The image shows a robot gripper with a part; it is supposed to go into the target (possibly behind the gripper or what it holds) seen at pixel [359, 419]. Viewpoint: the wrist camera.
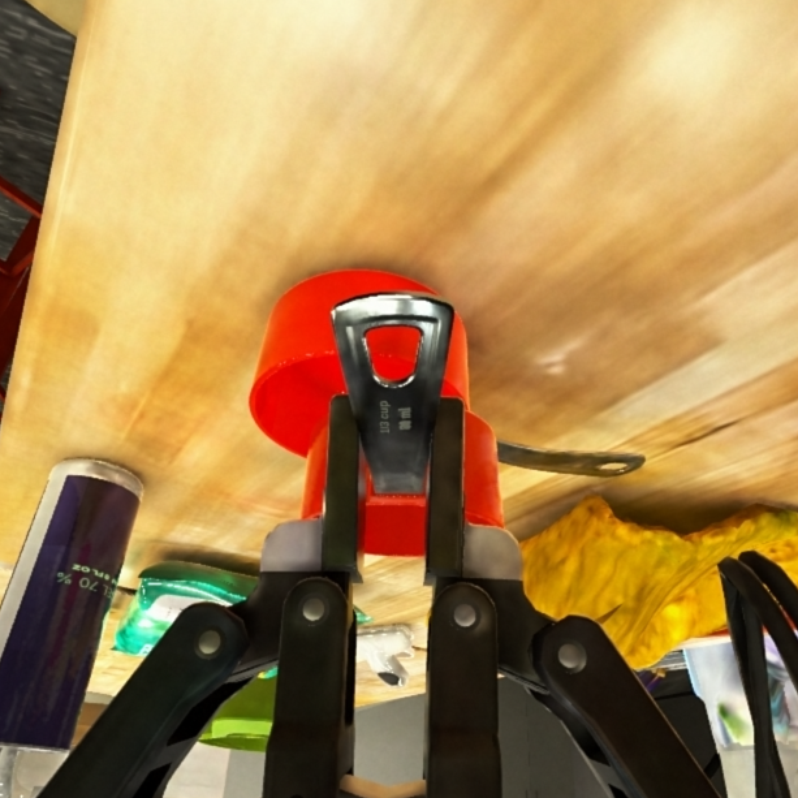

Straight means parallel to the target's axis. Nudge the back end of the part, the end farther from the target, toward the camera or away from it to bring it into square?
Toward the camera
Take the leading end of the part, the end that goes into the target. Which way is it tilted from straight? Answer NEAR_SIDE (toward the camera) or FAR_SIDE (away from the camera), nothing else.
NEAR_SIDE
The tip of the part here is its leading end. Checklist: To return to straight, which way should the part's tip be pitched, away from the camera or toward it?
The tip should be pitched 6.5° away from the camera.
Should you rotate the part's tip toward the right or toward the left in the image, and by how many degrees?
Toward the right, 1.7°
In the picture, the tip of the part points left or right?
left
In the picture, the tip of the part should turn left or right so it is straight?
right
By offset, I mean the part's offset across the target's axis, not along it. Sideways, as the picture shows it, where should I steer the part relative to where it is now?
Further left
